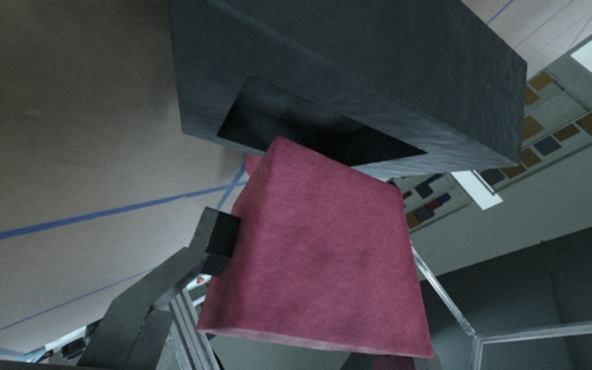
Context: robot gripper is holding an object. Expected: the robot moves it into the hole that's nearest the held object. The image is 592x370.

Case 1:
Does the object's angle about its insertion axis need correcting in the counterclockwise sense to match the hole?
No.
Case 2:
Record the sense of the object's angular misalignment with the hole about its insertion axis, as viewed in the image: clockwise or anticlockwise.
anticlockwise
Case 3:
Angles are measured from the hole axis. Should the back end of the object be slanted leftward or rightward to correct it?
It should be slanted leftward.
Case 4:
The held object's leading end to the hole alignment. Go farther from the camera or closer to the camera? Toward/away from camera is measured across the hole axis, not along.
Closer
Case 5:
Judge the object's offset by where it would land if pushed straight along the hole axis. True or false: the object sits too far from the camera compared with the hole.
True
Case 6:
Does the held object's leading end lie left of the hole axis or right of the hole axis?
Right
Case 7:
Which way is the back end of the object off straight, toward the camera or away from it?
Toward the camera, by 28°.
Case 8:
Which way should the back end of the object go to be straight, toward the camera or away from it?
Away from the camera, by 28°.
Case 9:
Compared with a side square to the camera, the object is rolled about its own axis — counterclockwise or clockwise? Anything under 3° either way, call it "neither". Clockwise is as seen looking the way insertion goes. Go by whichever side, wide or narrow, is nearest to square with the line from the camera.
Clockwise
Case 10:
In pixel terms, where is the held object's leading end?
(307, 196)
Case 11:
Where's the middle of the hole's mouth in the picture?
(304, 143)
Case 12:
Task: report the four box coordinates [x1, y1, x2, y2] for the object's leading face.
[233, 131, 401, 233]
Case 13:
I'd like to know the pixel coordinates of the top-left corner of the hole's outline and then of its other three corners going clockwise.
(245, 70), (429, 153), (326, 171), (216, 136)
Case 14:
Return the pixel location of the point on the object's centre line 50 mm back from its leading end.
(297, 314)
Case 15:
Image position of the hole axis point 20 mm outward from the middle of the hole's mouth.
(294, 191)
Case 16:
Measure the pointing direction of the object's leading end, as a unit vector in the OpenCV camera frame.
[0.10, -0.80, 0.59]
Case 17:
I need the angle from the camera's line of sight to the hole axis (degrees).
72°
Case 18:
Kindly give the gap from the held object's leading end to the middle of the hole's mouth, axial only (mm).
18.6 mm
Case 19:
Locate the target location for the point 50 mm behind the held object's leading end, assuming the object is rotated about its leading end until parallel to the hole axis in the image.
(286, 304)
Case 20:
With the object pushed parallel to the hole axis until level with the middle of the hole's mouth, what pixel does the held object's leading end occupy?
(314, 159)
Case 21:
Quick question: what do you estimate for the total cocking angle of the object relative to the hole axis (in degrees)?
28°
